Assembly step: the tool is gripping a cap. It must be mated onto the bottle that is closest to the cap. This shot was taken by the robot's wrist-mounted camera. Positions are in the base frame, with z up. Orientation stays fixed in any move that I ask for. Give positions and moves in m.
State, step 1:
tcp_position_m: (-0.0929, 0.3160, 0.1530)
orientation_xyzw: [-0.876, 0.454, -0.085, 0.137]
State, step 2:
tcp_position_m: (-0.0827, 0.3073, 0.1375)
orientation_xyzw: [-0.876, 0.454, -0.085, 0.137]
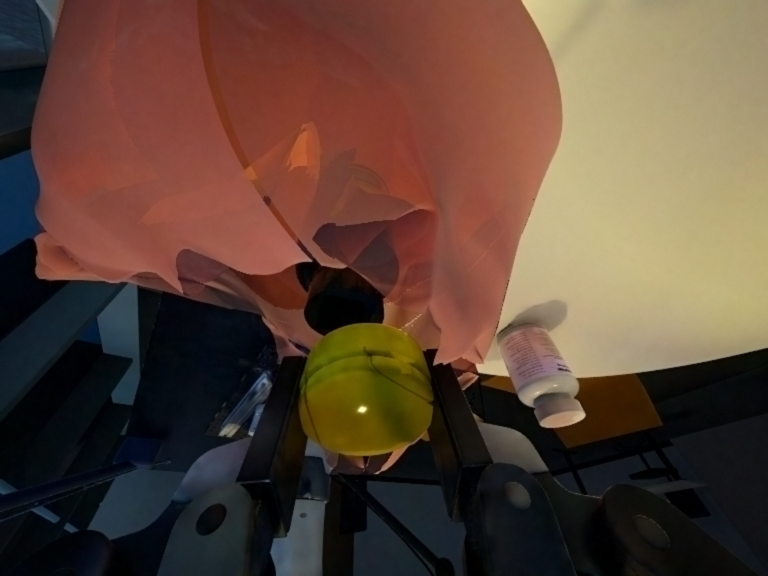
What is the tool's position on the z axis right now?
0.1375

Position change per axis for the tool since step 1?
(0.0102, -0.0087, -0.0155)

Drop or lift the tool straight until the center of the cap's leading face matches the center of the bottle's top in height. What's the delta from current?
(0.0000, 0.0000, -0.0265)

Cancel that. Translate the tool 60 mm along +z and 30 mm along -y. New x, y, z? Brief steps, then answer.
Now at (-0.0827, 0.3073, 0.1375)
Move by (0.0000, -0.0300, 0.0600)
x: -0.0827 + 0.0000 = -0.0827
y: 0.3073 - 0.0300 = 0.2773
z: 0.1375 + 0.0600 = 0.1975
Answer: (-0.0827, 0.2773, 0.1975)
